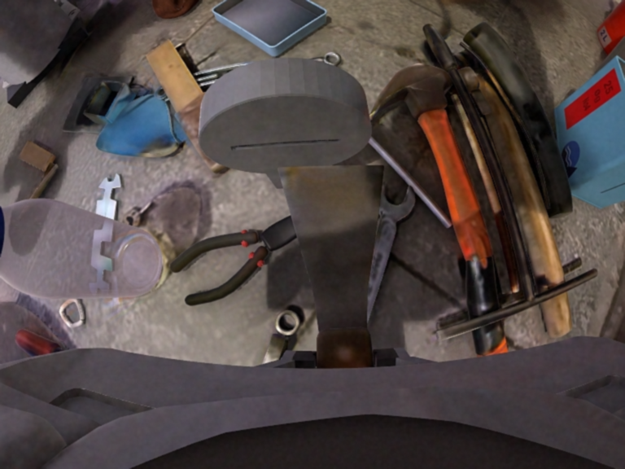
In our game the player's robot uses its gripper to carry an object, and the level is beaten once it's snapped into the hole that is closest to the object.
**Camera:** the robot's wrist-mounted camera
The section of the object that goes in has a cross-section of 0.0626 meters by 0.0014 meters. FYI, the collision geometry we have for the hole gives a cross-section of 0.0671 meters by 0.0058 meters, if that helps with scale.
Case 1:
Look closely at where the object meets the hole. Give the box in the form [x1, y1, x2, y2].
[190, 80, 490, 380]
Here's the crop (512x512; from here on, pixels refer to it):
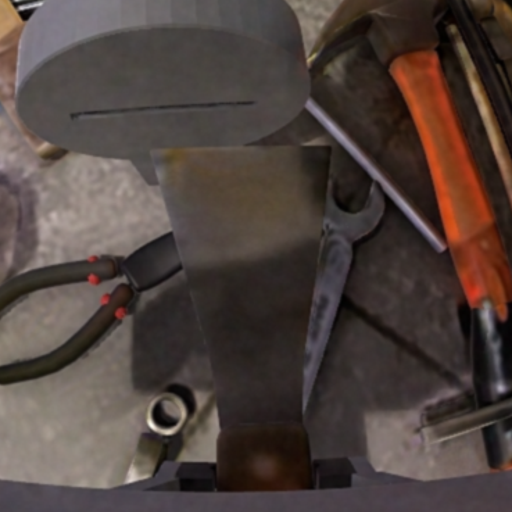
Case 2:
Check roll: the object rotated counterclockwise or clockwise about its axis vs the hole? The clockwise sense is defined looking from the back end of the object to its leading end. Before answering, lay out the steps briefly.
Across its leading end, its midline runs from (151, 149) to (330, 145)
Matched to the hole, that would run from (150, 147) to (329, 148)
So it's rolled about 3° counterclockwise
=> Counterclockwise
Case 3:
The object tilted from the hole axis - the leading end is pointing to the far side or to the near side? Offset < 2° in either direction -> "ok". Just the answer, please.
Far side
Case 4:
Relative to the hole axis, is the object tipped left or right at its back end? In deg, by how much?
Left, 2°
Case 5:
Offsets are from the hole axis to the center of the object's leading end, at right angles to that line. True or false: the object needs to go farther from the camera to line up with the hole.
True
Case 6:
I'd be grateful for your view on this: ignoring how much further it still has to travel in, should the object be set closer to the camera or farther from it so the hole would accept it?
farther
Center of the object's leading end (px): (241, 146)
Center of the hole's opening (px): (163, 109)
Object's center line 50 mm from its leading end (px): (252, 281)
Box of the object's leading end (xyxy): [151, 144, 330, 151]
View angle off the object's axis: 53°
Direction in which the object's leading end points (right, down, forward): [-0.04, -0.91, 0.42]
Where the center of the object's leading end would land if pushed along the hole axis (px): (236, 101)
